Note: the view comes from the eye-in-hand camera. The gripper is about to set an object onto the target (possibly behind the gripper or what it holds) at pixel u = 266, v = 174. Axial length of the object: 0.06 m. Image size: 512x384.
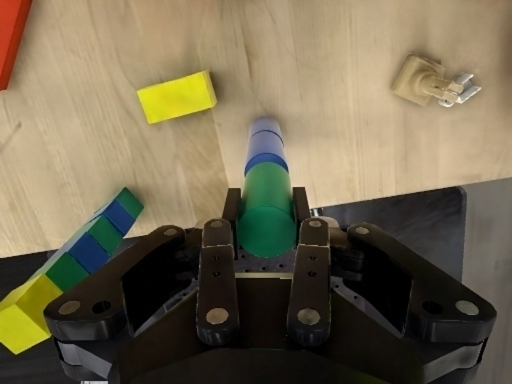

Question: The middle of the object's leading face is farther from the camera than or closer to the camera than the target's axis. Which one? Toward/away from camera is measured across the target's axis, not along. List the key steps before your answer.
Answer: Leading end at [267, 183], target at [266, 174]
Gap along the axis ≈ 10.2 mm
Pushed straight on, it lands at [267, 177]
Its miss has a component of 3.4 px farther from the camera
Scale that way ≈ 1.42 px/mm
Offset = 3.4 / 1.42 = 2.4 mm
Answer: farther
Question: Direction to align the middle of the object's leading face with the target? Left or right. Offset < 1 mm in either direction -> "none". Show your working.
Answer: Leading end at [267, 183], target at [266, 174]
Gap along the axis ≈ 10.2 mm
Pushed straight on, it lands at [267, 177]
Its miss has a component of 0.4 px right
Scale that way ≈ 1.52 px/mm
Offset = 0.4 / 1.52 = 0.3 mm
Answer: none
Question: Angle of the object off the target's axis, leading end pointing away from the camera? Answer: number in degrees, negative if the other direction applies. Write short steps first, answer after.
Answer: If it were straight, the object would be seen about 22° from end-on
It's seen about 23° from end-on
Its back end leans 23 - 22 = 1° farther from the camera, so its leading end points closer to the camera
Answer: -1
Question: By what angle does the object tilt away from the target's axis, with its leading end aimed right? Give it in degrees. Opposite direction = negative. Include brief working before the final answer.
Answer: Leading end at [267, 183]
50 mm back along its center line: [266, 222]
If it were straight, that would be at [269, 220]
The difference has a component of 3.0 px left
At about 1.98 px/mm, that's 3.0 / 1.98 = 1.5 mm
Its back end leans asin(1.5 / 50) = 2° that way, so its leading end points right
Answer: 2
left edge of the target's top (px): [244, 175]
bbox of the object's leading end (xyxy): [244, 161, 290, 204]
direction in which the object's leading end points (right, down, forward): [0.04, -0.42, 0.91]
